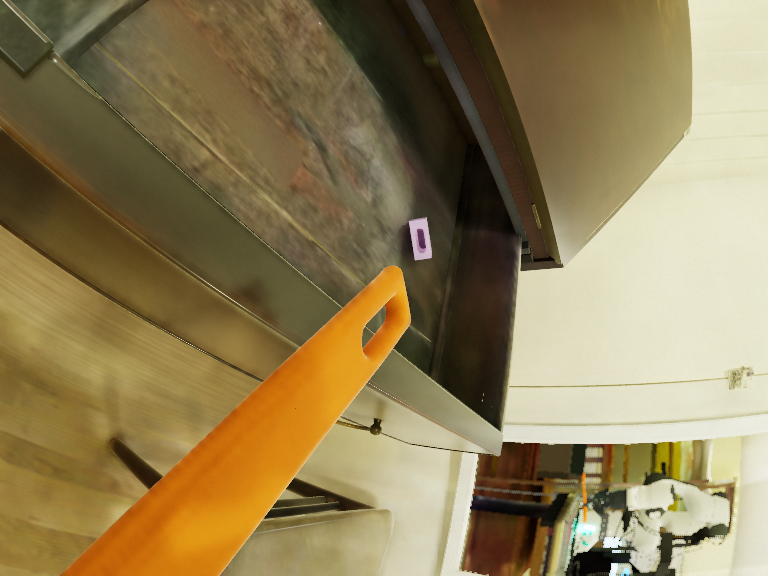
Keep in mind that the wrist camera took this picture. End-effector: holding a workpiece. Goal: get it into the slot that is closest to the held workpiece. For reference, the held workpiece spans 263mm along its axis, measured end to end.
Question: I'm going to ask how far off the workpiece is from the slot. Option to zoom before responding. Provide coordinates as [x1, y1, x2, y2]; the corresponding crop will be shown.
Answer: [230, 180, 510, 460]
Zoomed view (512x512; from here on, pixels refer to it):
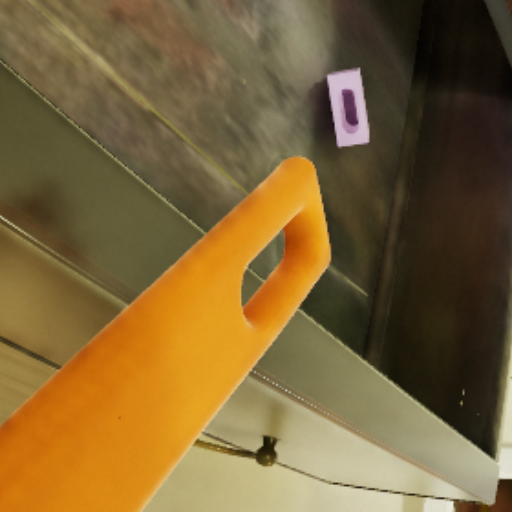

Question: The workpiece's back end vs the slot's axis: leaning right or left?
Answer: Left

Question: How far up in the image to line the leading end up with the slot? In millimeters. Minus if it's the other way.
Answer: -1.2

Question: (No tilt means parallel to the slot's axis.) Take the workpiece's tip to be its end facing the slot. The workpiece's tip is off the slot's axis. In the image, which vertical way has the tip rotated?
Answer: Up

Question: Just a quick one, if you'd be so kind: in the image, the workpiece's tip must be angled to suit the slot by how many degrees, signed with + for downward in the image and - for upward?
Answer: +11.2°

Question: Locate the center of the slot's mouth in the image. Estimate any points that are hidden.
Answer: [348, 111]

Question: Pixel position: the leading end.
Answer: [310, 209]

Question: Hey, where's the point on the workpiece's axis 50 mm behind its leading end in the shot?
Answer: [173, 373]

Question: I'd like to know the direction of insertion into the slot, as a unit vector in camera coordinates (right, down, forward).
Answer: [0.13, -0.20, 0.97]

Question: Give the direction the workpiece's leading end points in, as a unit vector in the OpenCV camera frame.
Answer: [0.36, -0.38, 0.85]

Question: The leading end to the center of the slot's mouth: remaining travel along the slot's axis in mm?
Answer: Can't tell exactly from nearly end-on: probably 196 to 232 mm. A side view would help.

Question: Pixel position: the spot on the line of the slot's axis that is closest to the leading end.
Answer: [305, 216]

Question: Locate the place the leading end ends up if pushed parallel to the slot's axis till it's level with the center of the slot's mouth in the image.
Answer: [350, 108]
